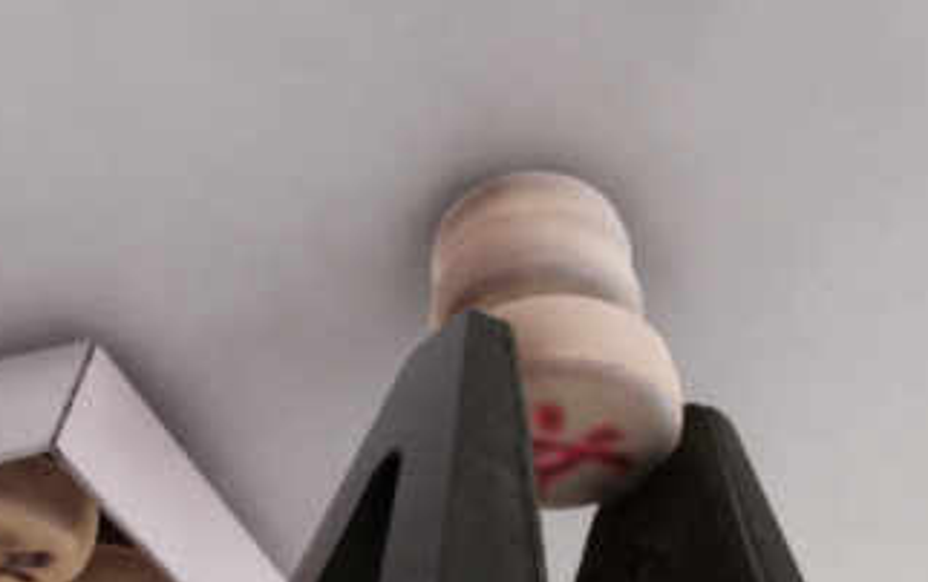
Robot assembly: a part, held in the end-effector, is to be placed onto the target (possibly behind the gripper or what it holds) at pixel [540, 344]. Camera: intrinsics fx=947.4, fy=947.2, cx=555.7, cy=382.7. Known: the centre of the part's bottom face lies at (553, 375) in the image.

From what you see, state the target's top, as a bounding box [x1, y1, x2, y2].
[436, 265, 641, 411]

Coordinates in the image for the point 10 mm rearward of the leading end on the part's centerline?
(559, 445)

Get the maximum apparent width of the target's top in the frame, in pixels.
207 px

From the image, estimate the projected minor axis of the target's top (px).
144 px

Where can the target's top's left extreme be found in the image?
(437, 358)

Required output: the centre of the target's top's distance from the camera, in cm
11.8 cm

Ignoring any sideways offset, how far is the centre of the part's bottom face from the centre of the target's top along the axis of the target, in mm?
11.0 mm

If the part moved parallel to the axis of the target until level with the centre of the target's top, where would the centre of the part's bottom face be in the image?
(543, 307)

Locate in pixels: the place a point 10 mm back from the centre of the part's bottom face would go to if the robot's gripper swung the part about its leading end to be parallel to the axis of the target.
(563, 445)

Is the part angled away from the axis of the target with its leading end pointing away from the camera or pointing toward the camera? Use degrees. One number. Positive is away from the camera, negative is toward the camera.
1

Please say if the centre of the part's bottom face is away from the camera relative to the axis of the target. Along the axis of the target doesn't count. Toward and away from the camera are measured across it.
No

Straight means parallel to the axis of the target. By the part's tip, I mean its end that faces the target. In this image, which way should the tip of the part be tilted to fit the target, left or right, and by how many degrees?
Left, 3 degrees

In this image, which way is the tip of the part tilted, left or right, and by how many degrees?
Right, 3 degrees
